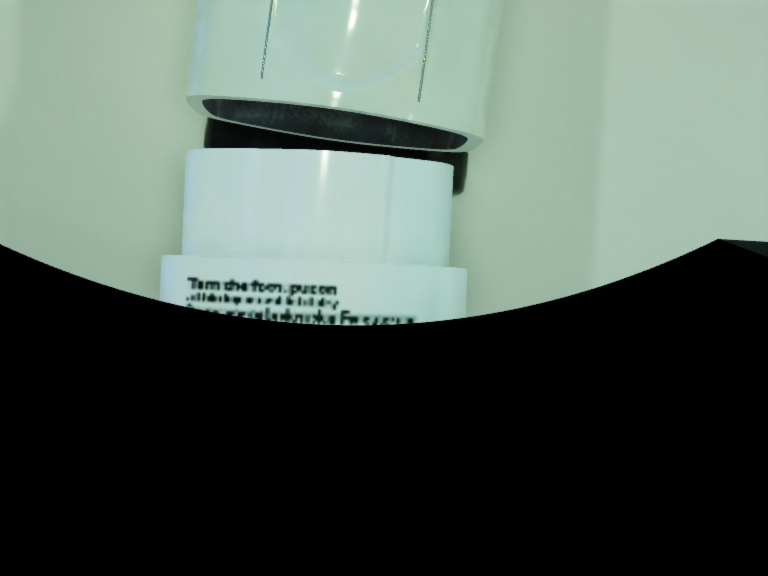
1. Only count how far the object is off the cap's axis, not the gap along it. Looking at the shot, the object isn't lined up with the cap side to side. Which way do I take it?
Right
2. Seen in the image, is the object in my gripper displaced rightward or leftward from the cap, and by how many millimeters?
Leftward, 1.6 mm
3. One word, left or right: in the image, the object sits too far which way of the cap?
left
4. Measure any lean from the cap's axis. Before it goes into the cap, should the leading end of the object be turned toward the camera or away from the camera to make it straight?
toward
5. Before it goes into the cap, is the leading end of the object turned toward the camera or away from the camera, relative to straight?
away
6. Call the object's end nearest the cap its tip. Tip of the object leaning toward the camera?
No
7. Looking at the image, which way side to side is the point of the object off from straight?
Left
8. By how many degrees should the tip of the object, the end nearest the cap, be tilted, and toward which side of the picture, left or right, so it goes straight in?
4.7° to the right
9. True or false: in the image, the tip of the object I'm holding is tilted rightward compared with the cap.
False
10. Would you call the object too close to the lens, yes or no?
Yes
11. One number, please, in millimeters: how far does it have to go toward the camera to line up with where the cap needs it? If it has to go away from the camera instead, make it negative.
-1.8 mm
